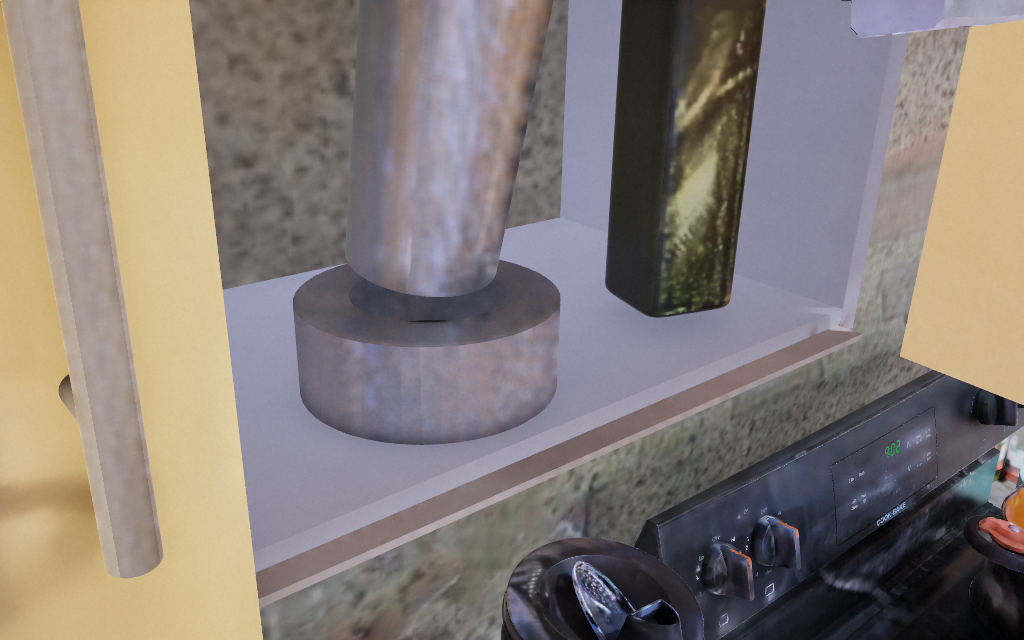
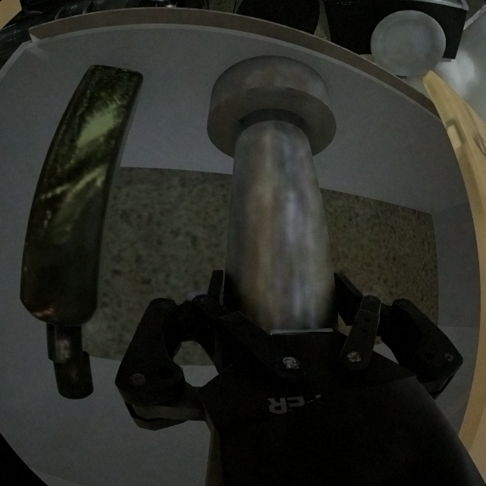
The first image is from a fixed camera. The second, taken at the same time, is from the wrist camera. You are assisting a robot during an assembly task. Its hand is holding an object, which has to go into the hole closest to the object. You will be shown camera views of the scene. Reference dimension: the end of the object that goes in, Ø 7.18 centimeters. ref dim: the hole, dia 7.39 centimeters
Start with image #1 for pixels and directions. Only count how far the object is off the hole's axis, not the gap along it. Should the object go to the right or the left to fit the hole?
It should go to the right.
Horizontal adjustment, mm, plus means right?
3.0 mm
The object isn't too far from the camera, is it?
Yes, it is.
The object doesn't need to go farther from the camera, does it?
No, it doesn't.
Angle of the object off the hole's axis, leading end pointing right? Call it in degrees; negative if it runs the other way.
-8
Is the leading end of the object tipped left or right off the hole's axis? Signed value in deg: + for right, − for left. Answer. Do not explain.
-8
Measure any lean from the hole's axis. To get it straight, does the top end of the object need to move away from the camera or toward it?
Away
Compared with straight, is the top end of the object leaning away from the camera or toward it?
Toward
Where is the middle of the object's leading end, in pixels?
[421, 261]
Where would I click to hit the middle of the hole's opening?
[428, 292]
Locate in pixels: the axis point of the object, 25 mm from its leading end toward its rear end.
[428, 211]
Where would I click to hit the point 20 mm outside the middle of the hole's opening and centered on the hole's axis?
[427, 251]
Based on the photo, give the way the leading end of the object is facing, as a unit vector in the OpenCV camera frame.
[-0.17, 0.86, 0.48]
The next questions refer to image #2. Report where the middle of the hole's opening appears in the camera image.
[271, 134]
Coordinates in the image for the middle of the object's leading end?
[272, 148]
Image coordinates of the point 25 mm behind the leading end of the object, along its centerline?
[273, 167]
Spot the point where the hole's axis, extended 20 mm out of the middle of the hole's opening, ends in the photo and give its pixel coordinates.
[272, 150]
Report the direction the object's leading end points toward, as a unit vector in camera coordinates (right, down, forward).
[0.02, -0.92, 0.38]
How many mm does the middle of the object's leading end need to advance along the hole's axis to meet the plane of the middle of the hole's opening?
14.8 mm
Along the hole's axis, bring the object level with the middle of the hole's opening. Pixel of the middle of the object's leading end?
[271, 136]
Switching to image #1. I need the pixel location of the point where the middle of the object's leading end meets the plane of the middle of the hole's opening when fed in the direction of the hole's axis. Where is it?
[422, 290]
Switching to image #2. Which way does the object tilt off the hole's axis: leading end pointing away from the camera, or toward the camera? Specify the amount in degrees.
11 deg away
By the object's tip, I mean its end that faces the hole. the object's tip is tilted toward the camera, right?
no
